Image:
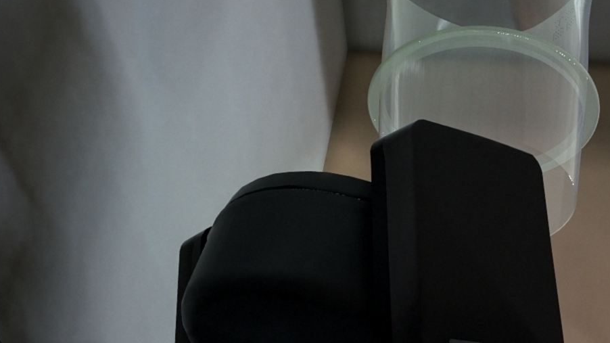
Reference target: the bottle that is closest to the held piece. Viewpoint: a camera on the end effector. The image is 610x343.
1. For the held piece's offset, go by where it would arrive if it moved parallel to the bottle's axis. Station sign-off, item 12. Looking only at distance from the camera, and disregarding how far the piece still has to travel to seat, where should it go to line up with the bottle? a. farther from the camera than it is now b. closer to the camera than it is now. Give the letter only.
a

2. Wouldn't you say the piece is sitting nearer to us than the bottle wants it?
Yes

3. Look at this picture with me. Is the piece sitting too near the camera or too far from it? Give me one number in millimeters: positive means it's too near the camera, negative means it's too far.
+9.0 mm

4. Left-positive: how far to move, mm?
-15.3 mm

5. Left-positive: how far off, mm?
15.3 mm

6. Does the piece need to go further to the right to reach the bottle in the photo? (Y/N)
Y

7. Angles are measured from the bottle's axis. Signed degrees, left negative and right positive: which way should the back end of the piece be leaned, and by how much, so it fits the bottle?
+10.8°

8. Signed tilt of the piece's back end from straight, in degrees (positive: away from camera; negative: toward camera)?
-1.8°

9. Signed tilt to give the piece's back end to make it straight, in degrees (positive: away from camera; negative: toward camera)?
+1.8°

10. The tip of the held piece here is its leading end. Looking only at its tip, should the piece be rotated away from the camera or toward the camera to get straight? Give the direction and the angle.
Toward the camera, 1.8°
